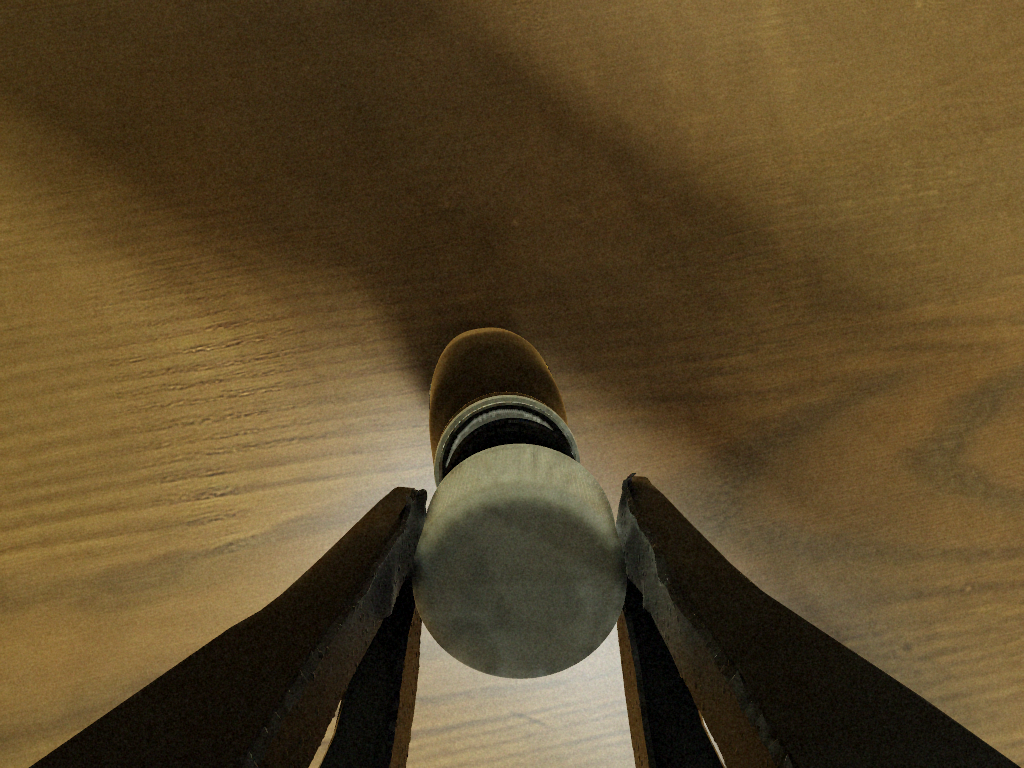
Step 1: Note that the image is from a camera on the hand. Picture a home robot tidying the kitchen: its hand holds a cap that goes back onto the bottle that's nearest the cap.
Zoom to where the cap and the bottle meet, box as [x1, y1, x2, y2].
[380, 340, 710, 670]
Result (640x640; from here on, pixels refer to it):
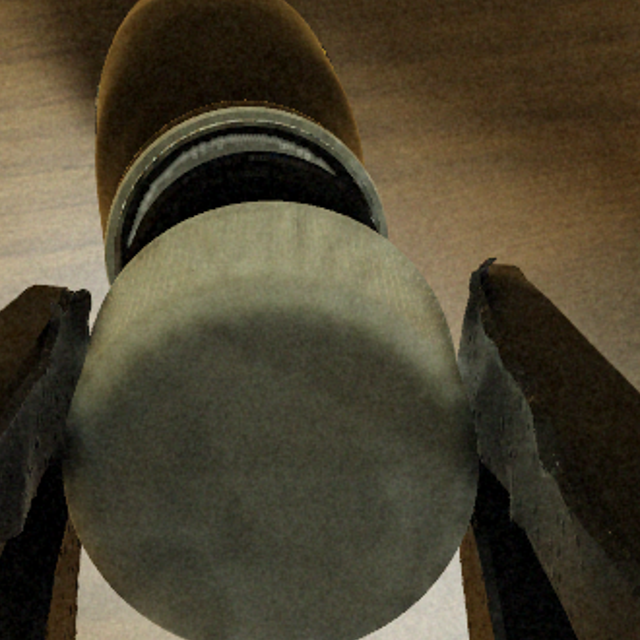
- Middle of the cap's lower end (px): (270, 375)
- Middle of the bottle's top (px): (257, 281)
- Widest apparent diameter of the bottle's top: 265 px
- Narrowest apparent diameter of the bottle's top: 252 px
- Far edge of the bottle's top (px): (289, 404)
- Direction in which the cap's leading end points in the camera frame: [0.01, -0.21, 0.98]
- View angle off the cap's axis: 26 degrees
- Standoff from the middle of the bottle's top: 0.0146 m
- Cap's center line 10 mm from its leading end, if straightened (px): (282, 424)
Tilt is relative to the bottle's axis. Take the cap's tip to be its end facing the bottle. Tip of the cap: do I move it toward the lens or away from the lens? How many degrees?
Away from the lens, 5°
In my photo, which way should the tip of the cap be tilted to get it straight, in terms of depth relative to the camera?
Away from the camera
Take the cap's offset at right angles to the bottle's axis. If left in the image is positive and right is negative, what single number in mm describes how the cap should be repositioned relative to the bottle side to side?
-0.9 mm
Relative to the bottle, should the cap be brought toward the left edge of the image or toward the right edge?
It should be brought toward the right edge.
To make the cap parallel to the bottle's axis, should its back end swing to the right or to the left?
Right
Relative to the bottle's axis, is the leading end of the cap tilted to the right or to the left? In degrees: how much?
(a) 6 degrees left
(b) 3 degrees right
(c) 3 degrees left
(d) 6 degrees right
d
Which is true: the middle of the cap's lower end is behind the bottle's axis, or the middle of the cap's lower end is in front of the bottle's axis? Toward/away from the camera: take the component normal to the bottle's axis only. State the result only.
Behind
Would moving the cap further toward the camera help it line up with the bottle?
Yes
